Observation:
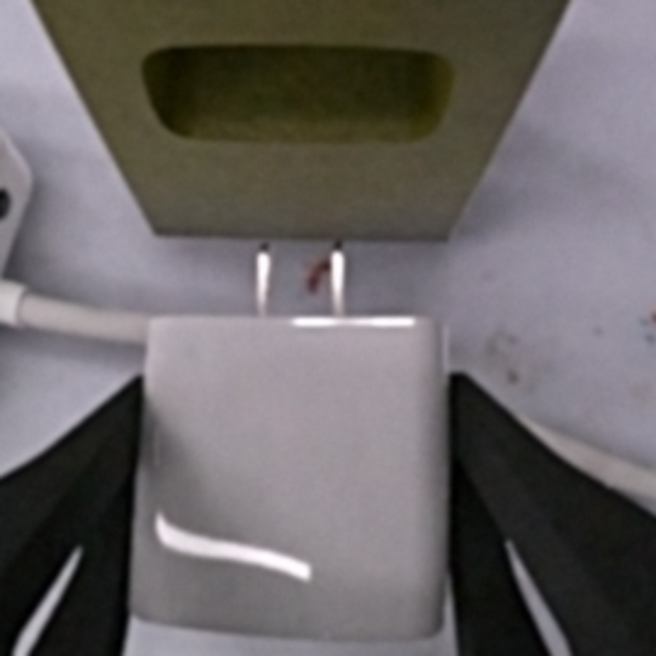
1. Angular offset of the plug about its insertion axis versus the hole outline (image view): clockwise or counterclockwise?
counterclockwise
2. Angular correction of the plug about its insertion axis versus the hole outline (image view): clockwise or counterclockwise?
clockwise
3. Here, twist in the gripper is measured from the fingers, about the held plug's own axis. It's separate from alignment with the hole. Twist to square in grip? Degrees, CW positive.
+9°
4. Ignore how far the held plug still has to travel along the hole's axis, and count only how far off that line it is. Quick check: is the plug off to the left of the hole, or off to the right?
It's off to the right.
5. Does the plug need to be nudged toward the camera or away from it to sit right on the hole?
Toward it
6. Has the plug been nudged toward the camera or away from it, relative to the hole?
Away from it
